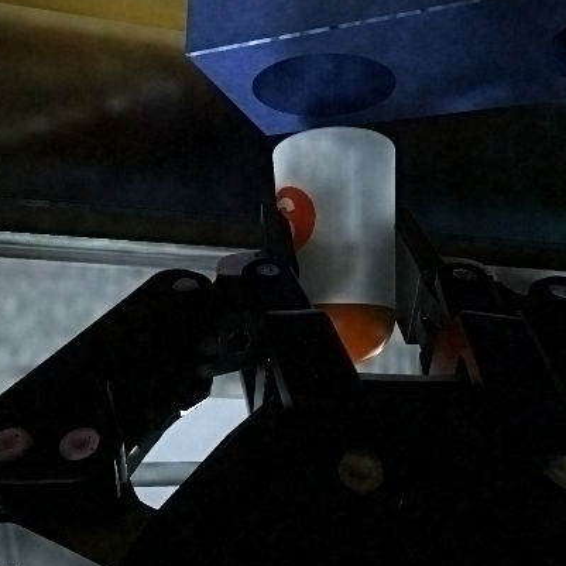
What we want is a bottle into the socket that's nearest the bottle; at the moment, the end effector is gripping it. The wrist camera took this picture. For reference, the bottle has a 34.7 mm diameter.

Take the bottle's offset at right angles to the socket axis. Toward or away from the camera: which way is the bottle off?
Away from the camera
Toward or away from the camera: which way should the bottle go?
Toward the camera
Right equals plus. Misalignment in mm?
2.7 mm
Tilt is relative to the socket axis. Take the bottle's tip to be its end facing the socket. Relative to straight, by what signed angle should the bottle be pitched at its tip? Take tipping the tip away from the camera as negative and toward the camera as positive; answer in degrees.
+4°
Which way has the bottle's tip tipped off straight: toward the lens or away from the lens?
Away from the lens, by 4°.
